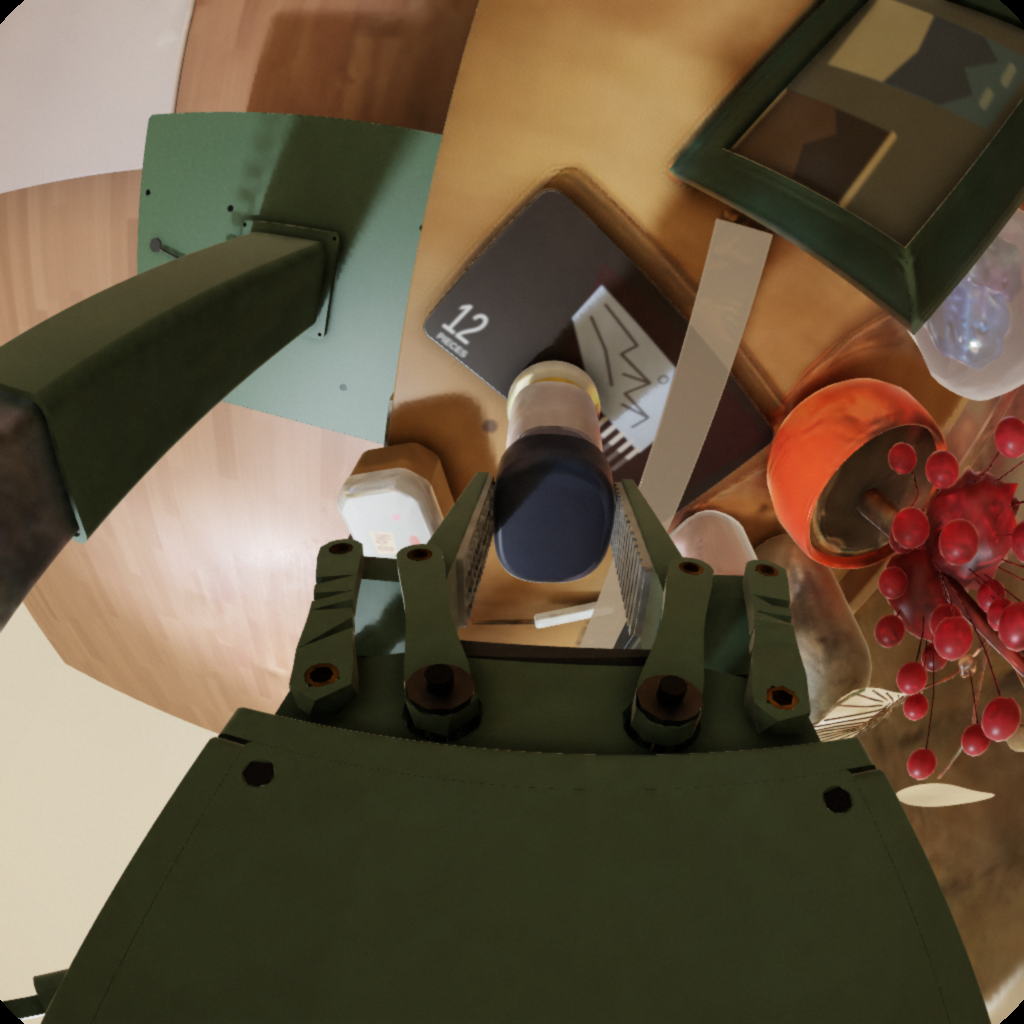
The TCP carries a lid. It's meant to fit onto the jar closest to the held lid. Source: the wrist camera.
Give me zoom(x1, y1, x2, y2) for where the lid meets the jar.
zoom(440, 320, 730, 610)
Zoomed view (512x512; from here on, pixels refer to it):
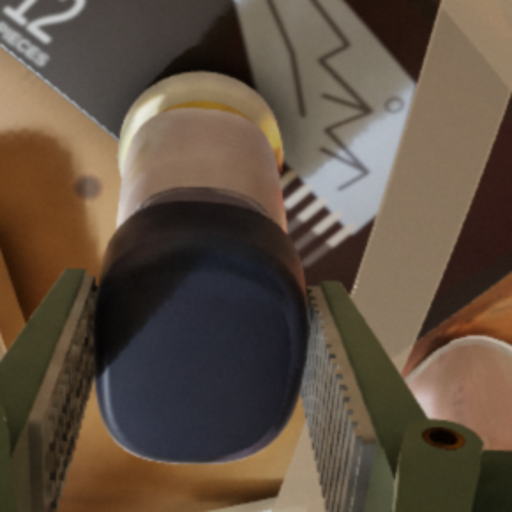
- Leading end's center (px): [200, 320]
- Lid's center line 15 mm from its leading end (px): [200, 364]
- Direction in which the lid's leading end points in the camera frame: [0.07, -0.63, 0.77]
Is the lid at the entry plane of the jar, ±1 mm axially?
No
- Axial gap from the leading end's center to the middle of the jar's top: 19.8 mm
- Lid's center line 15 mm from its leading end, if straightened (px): [201, 364]
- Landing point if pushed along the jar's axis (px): [200, 270]
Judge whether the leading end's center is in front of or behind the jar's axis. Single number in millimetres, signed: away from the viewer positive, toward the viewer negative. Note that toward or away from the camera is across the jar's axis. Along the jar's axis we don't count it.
-4.2
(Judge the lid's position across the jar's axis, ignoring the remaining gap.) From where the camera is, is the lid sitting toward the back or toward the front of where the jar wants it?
front
